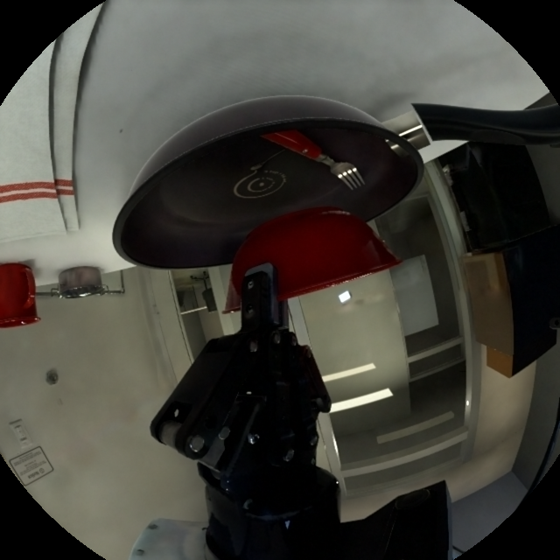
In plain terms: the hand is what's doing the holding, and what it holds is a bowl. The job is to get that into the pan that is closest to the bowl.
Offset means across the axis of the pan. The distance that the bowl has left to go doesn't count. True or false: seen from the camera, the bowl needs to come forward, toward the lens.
False
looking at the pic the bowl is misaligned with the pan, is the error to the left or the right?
to the right
